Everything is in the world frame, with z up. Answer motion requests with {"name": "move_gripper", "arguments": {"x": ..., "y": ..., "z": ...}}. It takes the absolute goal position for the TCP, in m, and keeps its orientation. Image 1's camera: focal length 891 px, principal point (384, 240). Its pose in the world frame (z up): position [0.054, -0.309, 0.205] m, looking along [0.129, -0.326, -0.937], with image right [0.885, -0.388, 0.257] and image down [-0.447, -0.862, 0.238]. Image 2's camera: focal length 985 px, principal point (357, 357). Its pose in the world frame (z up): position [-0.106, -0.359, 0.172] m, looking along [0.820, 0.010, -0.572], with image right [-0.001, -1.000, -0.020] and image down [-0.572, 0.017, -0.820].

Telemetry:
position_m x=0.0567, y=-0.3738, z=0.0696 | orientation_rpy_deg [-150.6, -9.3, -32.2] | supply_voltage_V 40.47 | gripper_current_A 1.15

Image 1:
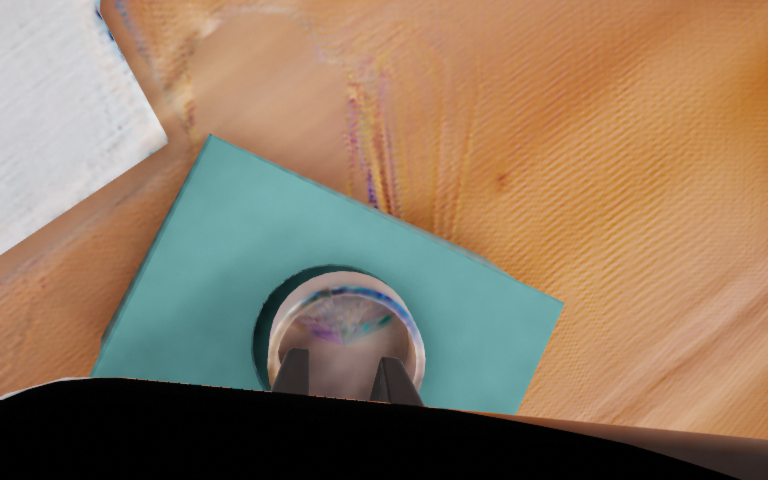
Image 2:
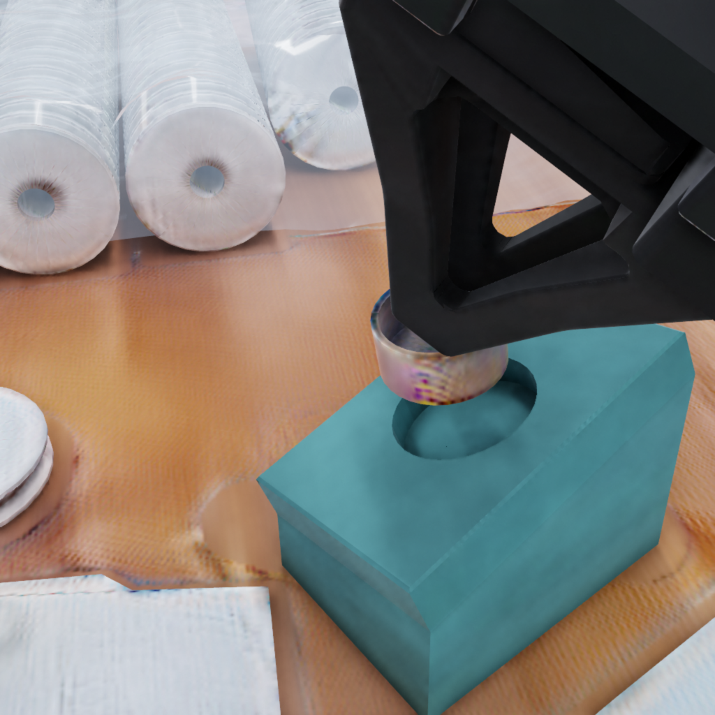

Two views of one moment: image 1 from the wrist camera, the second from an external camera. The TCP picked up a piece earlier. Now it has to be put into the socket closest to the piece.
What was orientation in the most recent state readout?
[-150.6, -9.3, -32.2]
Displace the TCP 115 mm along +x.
{"name": "move_gripper", "arguments": {"x": 0.1717, "y": -0.3738, "z": 0.0696}}
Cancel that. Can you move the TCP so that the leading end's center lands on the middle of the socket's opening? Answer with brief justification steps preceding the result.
Now at x=0.0567, y=-0.3738, z=0.0696
Move by x=-0.0015, y=-0.0044, z=-0.0108
x: 0.0567 - 0.0015 = 0.0552
y: -0.3738 - 0.0044 = -0.3782
z: 0.0696 - 0.0108 = 0.0588
Final answer: {"name": "move_gripper", "arguments": {"x": 0.0552, "y": -0.3782, "z": 0.0588}}
